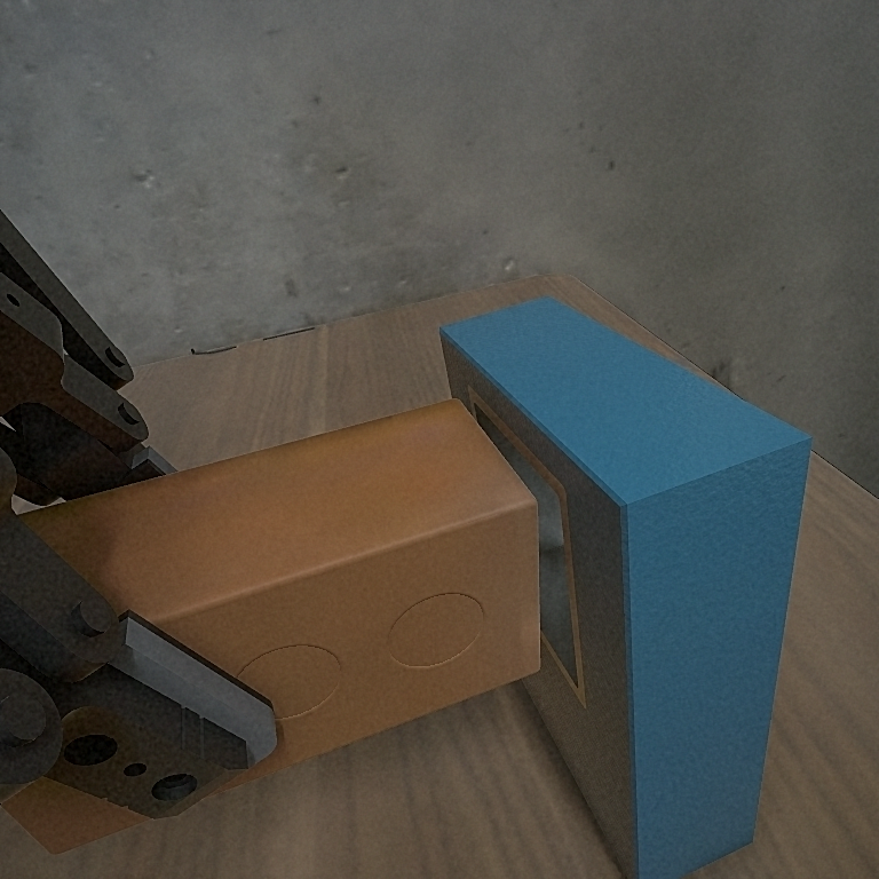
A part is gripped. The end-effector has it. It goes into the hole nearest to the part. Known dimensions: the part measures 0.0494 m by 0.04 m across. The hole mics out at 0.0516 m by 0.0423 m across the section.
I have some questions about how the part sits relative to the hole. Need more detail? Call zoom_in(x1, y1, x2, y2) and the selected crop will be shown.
zoom_in(120, 210, 660, 750)
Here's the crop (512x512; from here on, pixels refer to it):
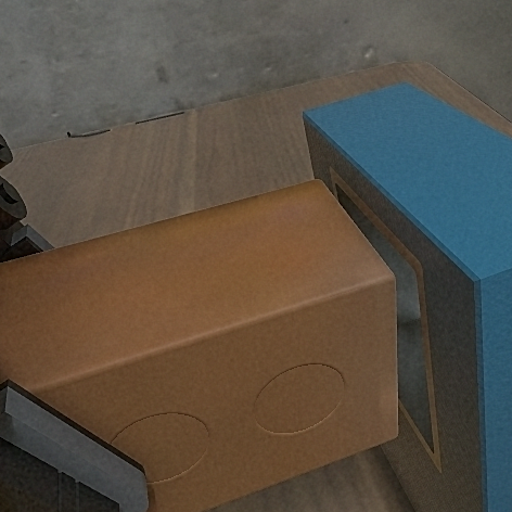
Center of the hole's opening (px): (382, 313)
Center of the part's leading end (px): (359, 305)
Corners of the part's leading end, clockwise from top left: (321, 175), (397, 274), (399, 438), (335, 325)
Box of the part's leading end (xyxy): [321, 175, 399, 438]
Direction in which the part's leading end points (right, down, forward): [0.94, -0.26, 0.21]
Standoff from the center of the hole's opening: 4 mm
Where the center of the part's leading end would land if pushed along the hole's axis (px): (377, 299)

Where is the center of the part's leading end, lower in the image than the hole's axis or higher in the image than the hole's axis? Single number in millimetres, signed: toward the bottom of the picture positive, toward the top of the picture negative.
-4

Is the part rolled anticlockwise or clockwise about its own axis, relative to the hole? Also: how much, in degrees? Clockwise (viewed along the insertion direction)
5° clockwise

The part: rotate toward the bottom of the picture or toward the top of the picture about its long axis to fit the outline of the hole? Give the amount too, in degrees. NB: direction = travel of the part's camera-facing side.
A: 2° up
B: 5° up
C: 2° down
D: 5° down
B

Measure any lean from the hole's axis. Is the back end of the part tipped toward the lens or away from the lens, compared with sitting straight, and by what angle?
Toward the lens, 3°

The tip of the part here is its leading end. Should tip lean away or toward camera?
toward

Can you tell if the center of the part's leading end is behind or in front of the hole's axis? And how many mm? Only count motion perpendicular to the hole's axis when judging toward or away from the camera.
0 mm

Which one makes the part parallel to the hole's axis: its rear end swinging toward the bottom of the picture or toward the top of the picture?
Down

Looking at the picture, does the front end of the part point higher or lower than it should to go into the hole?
lower
